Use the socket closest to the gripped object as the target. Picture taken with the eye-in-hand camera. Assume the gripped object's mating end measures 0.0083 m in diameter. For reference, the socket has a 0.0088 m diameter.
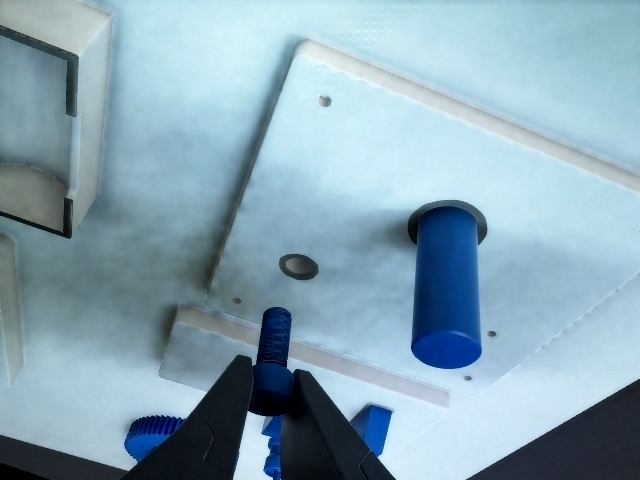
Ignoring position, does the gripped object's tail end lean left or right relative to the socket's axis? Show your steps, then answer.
Leading end at x=277, y=316
20 mm back along its center line: x=270, y=376
If it were straight, that would be at x=262, y=378
The difference has a component of 7.2 px right
At about 3.82 px/mm, that's 7.2 / 3.82 = 1.9 mm
Its tail end leans asin(1.9 / 20) = 5° that way, so its leading end points left
Answer: Right

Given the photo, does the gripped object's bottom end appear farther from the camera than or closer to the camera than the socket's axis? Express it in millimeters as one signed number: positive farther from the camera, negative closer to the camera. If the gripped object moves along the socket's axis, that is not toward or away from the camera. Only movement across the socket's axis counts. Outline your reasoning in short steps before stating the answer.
Leading end at x=277, y=316, socket at x=298, y=267
Gap along the axis ≈ 22.6 mm
Pushed straight in, it lands at x=292, y=257
Its miss has a component of 8.1 px closer to the camera
Scale that way ≈ 2.02 px/mm
Offset = 8.1 / 2.02 = 4.0 mm
Answer: -4.0

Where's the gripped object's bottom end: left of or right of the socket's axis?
Left

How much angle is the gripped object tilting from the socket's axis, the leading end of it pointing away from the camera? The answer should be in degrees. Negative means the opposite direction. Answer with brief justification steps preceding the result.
If it were straight, the gripped object would be seen about 56° from end-on
It's seen about 51° from end-on
Its tail end leans 56 - 51 = 5° closer to the camera, so its leading end points farther from the camera
Answer: 5

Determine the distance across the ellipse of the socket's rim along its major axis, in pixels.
28 px

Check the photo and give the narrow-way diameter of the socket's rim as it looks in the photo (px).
17 px

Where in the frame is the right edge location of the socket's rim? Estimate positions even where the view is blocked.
x=312, y=270

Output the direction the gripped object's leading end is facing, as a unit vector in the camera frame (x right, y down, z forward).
[0.05, -0.68, 0.73]

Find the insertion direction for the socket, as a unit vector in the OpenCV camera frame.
[0.15, -0.73, 0.67]
